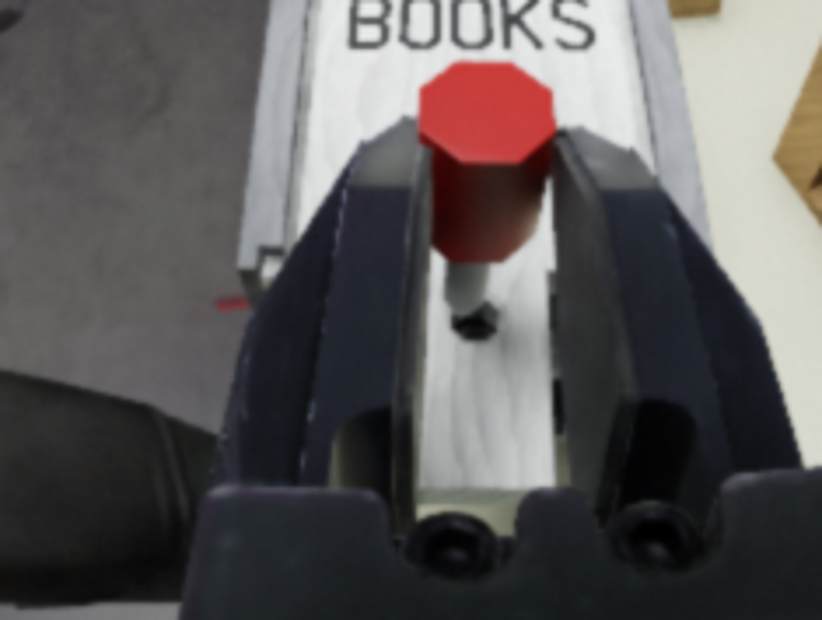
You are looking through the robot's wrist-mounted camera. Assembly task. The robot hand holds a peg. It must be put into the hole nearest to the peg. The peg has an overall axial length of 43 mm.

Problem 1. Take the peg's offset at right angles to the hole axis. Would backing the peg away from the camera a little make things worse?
No

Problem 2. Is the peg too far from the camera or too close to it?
Too close to the camera, by 2 mm.

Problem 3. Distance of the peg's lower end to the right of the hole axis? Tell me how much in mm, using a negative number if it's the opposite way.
-2

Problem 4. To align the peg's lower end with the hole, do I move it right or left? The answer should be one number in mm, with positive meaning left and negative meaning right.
-2

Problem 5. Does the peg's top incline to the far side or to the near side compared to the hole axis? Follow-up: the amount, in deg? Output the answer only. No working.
Far side, 4 degrees

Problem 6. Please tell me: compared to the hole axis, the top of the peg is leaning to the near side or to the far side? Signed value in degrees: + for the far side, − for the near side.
4

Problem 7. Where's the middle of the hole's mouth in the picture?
(475, 316)

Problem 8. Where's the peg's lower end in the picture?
(462, 307)

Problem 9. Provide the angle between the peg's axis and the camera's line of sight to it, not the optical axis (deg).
30 degrees

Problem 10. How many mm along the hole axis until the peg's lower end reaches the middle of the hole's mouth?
7 mm

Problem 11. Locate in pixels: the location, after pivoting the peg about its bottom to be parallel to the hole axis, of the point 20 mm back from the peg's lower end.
(467, 237)

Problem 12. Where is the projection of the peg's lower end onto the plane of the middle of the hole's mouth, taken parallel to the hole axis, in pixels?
(460, 329)

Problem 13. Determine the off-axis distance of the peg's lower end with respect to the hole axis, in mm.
3 mm

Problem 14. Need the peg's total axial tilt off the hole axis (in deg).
4 degrees
